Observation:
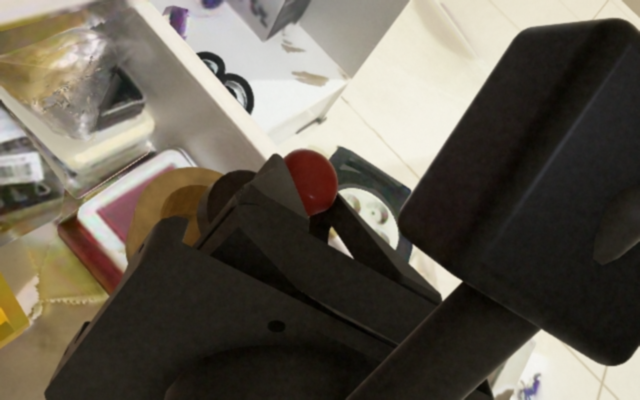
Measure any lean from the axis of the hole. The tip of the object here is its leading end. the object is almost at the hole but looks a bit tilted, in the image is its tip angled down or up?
its tip is angled up.
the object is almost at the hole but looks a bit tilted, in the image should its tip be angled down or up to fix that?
its tip should be angled down.
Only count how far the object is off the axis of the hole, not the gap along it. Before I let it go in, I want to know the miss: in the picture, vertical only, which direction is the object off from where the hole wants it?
Down
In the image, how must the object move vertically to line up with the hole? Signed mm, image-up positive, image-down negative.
+17.7 mm
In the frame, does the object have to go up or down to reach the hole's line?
It has to go up in the frame.
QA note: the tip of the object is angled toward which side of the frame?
Left
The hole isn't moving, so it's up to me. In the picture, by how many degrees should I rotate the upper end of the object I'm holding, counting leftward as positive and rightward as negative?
10°
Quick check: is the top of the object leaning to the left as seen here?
No.
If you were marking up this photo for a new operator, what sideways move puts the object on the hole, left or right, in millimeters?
Left, 10.1 mm
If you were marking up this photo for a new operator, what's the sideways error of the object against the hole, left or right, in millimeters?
Right, 10.1 mm
